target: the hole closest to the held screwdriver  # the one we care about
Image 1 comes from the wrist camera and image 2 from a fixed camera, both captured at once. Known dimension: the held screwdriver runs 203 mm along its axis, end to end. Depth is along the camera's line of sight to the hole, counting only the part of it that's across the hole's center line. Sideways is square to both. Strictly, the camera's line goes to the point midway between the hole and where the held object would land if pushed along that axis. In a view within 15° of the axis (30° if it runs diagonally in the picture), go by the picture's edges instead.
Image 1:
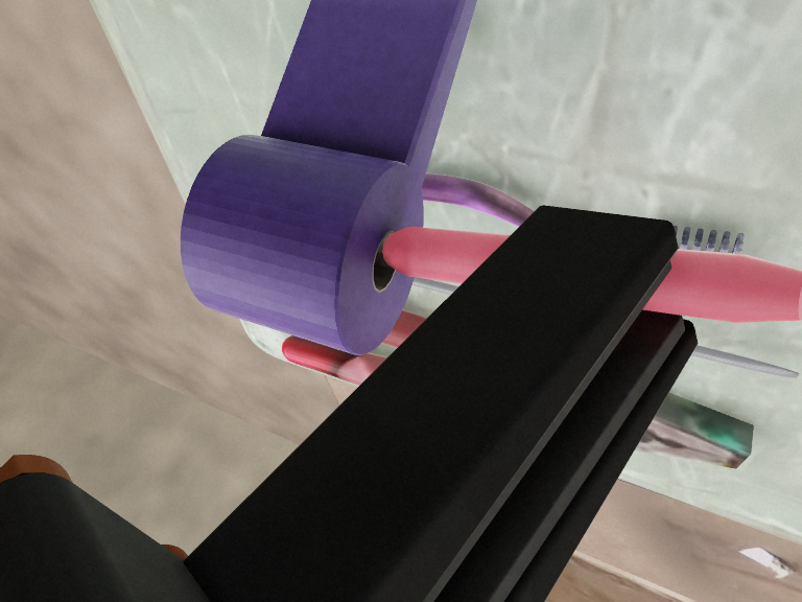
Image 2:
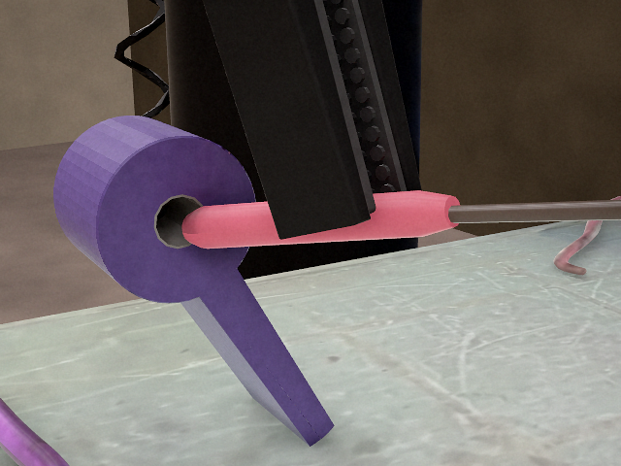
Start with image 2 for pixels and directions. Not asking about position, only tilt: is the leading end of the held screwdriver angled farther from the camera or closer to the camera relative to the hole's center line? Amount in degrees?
closer, 10°

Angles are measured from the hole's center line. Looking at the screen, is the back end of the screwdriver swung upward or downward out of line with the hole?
upward

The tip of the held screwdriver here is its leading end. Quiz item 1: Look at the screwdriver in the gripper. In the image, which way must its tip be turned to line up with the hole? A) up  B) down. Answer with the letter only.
A

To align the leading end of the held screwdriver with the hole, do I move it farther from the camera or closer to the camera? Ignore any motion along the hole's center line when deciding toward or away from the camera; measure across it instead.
closer

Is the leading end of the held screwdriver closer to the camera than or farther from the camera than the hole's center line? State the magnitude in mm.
farther, 2.9 mm
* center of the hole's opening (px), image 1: (386, 261)
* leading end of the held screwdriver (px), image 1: (394, 249)
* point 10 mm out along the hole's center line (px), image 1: (430, 272)
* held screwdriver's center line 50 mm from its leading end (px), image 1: (631, 280)
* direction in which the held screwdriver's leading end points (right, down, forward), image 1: [-0.71, -0.15, 0.68]
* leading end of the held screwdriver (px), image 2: (192, 228)
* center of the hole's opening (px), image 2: (180, 221)
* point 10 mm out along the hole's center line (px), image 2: (197, 231)
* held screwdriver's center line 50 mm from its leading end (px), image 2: (357, 219)
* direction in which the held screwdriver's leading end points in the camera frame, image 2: [-0.75, 0.03, 0.66]
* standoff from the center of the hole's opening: 1.4 mm
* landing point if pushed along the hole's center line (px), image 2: (190, 226)
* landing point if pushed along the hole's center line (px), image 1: (388, 247)

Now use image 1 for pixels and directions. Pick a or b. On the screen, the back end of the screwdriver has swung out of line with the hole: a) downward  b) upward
b
